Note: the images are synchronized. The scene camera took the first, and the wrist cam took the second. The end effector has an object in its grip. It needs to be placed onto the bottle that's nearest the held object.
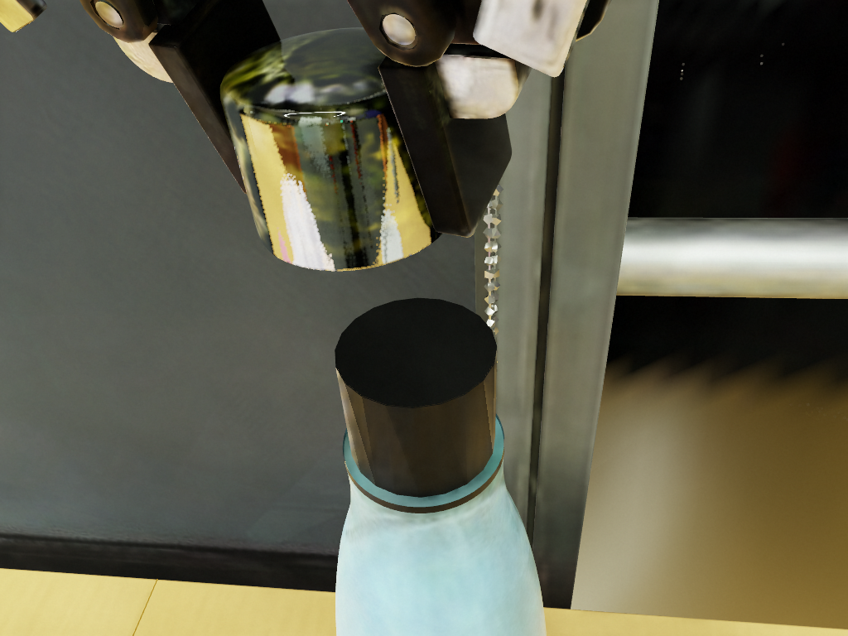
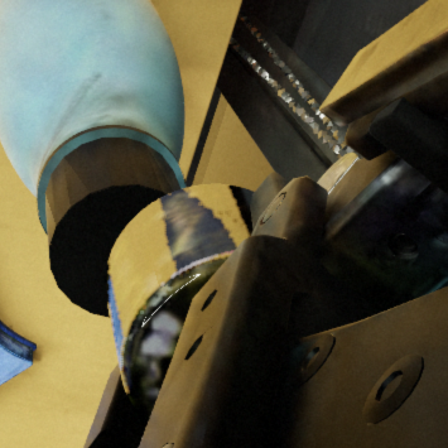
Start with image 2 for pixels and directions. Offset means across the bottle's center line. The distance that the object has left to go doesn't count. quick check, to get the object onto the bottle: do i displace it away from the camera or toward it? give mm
away from the camera, 4 mm

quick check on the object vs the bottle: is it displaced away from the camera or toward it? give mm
toward the camera, 4 mm

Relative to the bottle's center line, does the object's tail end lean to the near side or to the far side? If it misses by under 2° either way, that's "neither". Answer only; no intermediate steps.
neither

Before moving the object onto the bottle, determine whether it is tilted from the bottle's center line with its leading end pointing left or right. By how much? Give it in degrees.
0°

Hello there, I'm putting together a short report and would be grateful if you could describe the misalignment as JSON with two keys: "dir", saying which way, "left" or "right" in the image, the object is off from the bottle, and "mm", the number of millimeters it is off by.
{"dir": "right", "mm": 14}

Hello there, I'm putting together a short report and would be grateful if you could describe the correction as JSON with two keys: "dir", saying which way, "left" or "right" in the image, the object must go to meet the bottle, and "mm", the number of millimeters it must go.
{"dir": "left", "mm": 14}
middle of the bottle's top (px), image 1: (415, 347)
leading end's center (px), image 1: (357, 214)
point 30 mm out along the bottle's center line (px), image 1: (403, 223)
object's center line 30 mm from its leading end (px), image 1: (333, 61)
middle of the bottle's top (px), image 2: (125, 254)
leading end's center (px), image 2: (205, 277)
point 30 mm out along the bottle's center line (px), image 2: (143, 328)
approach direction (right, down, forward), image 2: [-0.15, -0.51, 0.84]
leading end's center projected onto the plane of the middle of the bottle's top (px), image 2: (182, 219)
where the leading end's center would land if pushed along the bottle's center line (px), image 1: (371, 315)
